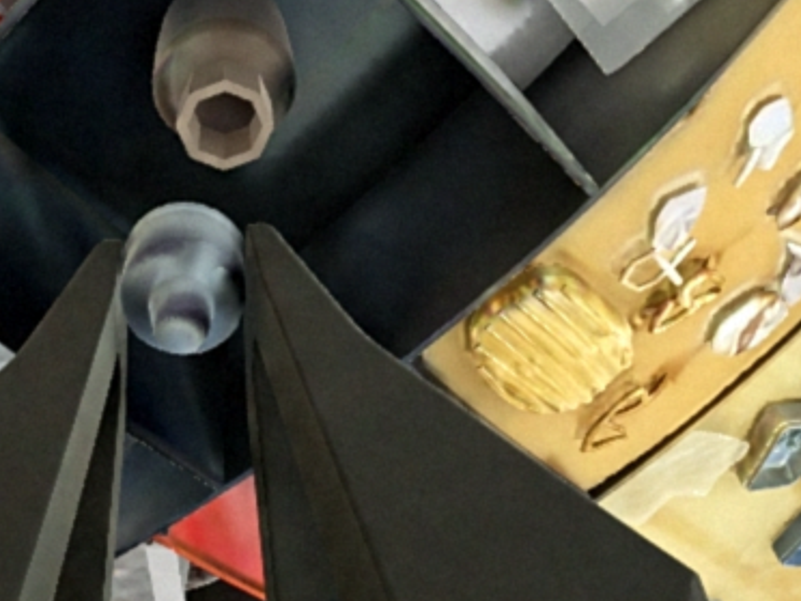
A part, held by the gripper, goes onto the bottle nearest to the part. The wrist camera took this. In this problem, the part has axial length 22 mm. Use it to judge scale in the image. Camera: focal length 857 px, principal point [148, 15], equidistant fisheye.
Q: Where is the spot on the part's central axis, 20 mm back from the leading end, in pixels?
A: [182, 325]
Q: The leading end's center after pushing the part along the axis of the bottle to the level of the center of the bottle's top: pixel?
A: [188, 237]
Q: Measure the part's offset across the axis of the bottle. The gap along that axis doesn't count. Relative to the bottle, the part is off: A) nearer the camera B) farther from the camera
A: B
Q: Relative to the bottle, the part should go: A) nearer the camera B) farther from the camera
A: A
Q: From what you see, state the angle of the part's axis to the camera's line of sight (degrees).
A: 22°
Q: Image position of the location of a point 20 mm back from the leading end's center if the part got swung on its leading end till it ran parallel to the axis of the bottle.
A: [178, 354]
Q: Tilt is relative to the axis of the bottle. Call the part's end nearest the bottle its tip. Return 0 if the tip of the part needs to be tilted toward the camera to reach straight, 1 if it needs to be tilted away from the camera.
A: 0
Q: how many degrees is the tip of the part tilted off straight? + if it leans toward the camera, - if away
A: -11°
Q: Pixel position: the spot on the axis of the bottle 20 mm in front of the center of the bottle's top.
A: [223, 198]
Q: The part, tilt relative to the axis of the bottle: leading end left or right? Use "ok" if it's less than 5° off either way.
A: ok
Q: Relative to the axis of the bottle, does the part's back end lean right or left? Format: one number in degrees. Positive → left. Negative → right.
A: -1
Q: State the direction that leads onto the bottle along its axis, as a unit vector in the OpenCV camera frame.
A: [0.09, -0.28, 0.96]
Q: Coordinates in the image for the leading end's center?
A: [186, 261]
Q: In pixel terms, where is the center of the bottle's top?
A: [224, 125]
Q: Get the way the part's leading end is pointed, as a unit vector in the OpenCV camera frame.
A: [0.06, -0.09, 0.99]
